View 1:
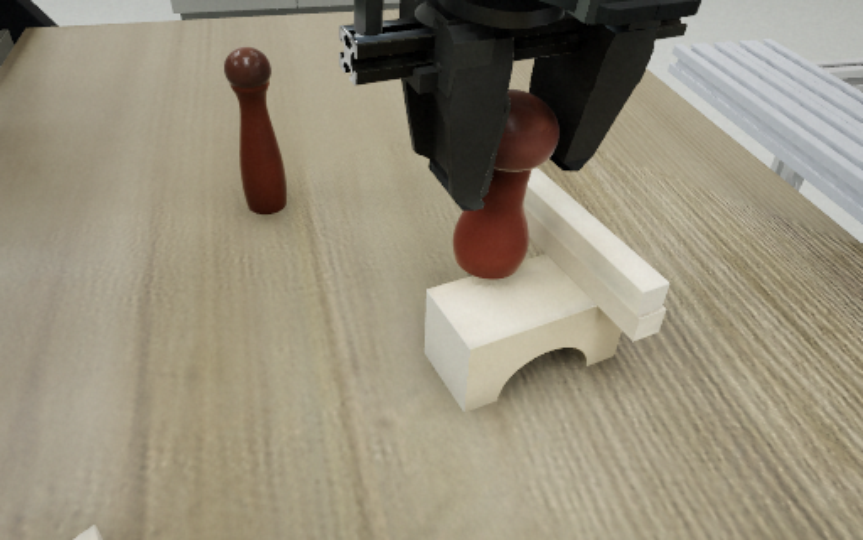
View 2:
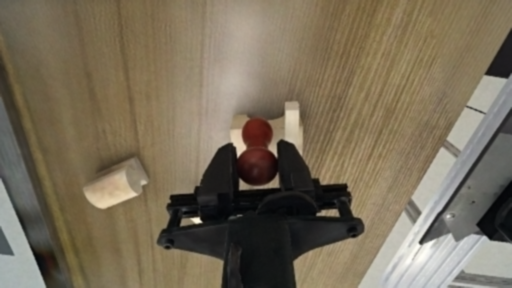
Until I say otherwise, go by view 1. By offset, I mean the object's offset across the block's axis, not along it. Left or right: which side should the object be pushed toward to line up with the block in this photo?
right
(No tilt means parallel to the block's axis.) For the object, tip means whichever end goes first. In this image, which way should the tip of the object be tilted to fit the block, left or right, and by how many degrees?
Right, 3 degrees
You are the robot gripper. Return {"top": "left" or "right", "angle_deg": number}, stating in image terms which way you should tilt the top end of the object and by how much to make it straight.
{"top": "left", "angle_deg": 3}
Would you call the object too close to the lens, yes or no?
No
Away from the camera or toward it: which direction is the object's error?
Away from the camera.
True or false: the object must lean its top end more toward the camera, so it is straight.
False
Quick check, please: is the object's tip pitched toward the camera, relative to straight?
No
